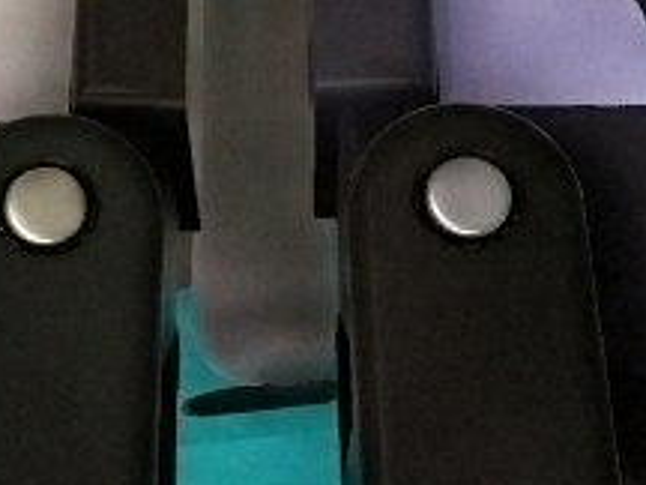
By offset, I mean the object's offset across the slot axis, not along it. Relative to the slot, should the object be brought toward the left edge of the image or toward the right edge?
It should be brought toward the left edge.
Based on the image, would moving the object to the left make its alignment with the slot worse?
No
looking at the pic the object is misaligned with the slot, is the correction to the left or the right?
to the left
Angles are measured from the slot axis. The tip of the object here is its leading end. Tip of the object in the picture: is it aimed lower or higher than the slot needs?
lower
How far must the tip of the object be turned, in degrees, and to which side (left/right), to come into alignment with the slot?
15 degrees, right
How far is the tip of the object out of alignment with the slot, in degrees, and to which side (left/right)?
15 degrees, left
